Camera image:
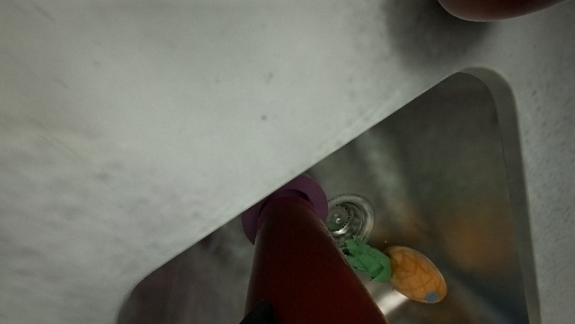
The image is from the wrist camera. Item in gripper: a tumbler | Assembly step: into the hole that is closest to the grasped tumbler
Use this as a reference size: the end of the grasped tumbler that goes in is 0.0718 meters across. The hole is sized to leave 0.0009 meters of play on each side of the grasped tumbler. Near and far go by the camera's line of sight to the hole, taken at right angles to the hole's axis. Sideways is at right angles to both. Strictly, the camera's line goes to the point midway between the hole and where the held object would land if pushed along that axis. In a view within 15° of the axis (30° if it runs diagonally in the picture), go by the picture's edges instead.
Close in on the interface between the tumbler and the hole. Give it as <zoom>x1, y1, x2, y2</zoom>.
<zoom>170, 84, 410, 324</zoom>
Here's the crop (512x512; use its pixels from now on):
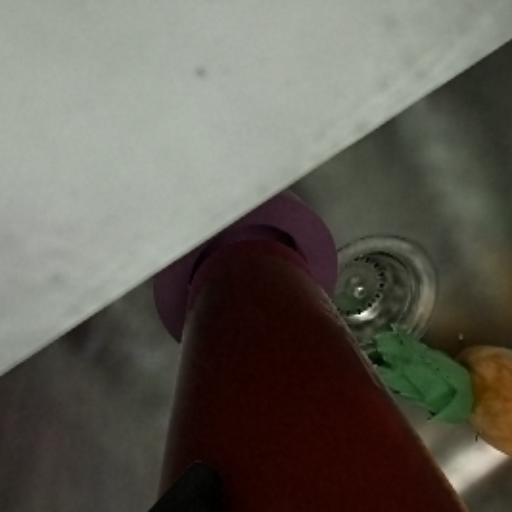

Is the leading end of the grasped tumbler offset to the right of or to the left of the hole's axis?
left

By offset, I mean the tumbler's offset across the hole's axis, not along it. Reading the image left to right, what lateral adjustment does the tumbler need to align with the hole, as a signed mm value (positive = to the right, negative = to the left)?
+2 mm

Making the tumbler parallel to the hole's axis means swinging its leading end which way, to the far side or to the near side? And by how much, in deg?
far side, 1°
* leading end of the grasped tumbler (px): (251, 293)
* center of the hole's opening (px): (250, 281)
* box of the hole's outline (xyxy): [189, 223, 308, 334]
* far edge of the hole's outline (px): (270, 328)
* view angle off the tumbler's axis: 35°
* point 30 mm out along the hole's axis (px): (263, 310)
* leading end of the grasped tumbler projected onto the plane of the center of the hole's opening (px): (245, 277)
